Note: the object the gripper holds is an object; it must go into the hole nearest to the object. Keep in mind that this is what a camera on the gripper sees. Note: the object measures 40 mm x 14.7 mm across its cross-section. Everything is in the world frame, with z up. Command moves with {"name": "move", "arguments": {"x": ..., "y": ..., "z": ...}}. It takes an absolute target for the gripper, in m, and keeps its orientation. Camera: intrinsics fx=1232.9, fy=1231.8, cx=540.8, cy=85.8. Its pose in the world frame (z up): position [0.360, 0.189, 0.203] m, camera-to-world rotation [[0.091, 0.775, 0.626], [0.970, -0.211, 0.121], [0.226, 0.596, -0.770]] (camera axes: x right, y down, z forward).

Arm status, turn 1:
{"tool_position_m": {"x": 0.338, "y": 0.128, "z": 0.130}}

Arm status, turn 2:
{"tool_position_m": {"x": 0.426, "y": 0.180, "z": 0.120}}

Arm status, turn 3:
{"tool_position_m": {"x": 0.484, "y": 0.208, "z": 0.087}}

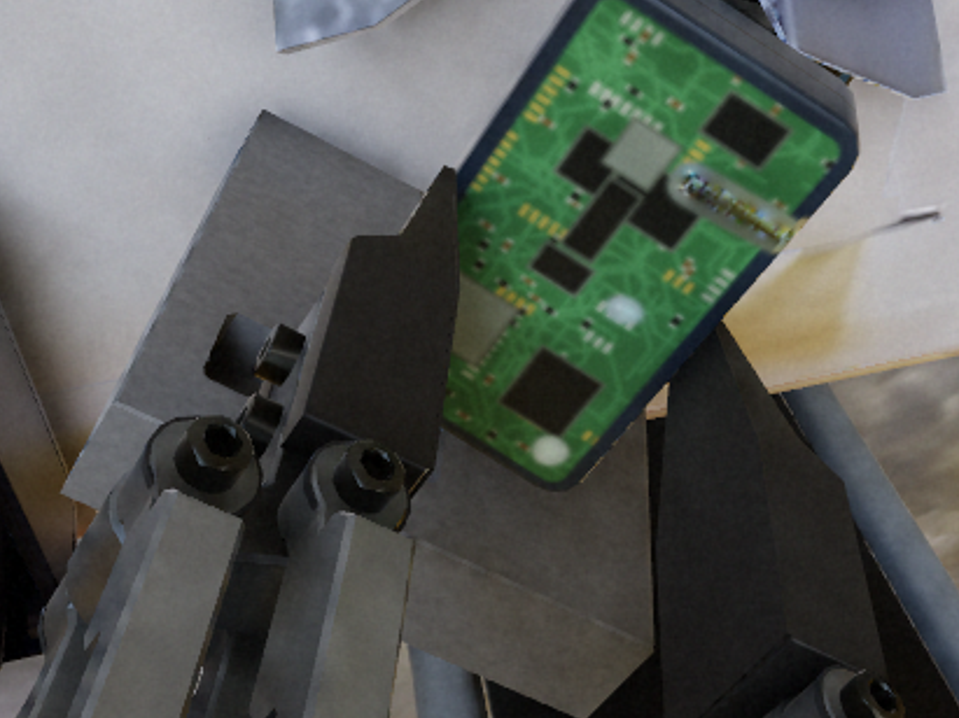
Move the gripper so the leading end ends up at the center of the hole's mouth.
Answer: {"name": "move", "arguments": {"x": 0.494, "y": 0.189, "z": 0.072}}
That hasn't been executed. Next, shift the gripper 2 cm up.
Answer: {"name": "move", "arguments": {"x": 0.484, "y": 0.208, "z": 0.107}}
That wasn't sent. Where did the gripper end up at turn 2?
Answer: {"x": 0.426, "y": 0.180, "z": 0.120}
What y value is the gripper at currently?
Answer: 0.208
